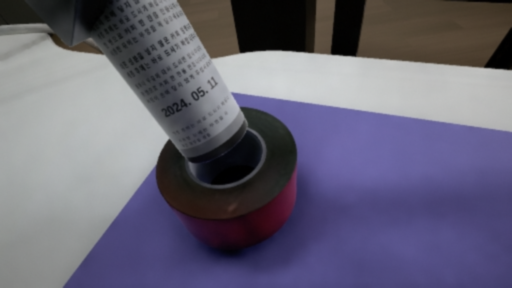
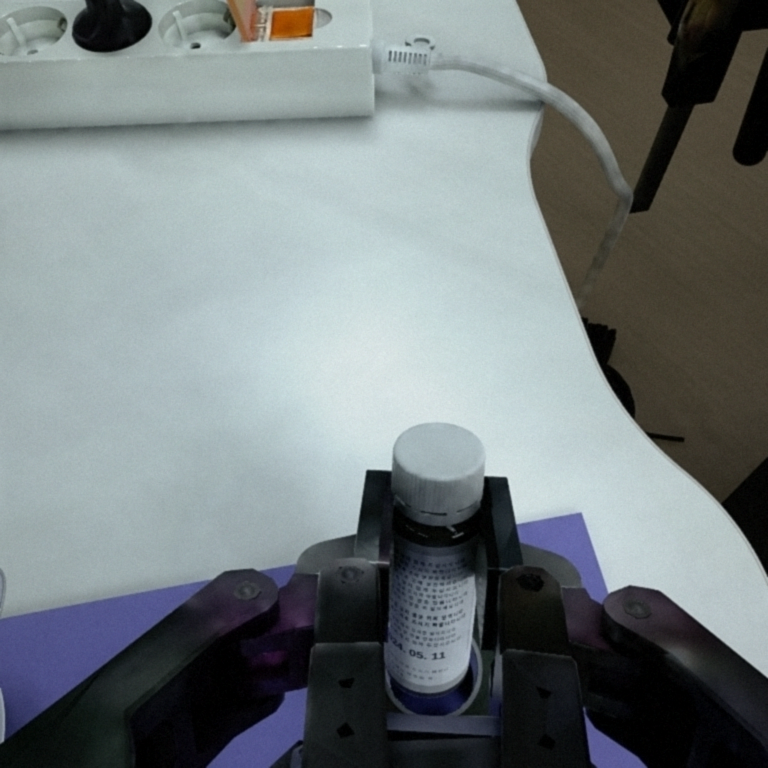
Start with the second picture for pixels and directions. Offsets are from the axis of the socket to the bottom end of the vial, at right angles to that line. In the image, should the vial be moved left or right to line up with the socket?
Right

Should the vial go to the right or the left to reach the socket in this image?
The right

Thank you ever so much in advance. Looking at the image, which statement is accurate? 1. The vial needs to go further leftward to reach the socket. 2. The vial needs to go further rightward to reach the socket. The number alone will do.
2

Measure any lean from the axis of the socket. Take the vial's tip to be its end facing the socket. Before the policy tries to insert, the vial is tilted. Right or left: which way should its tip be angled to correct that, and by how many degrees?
Right, 2.5 degrees

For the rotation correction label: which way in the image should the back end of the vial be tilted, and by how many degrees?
Left, 2.5°

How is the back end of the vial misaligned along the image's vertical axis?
Tilted up

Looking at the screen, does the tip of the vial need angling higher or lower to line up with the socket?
Higher
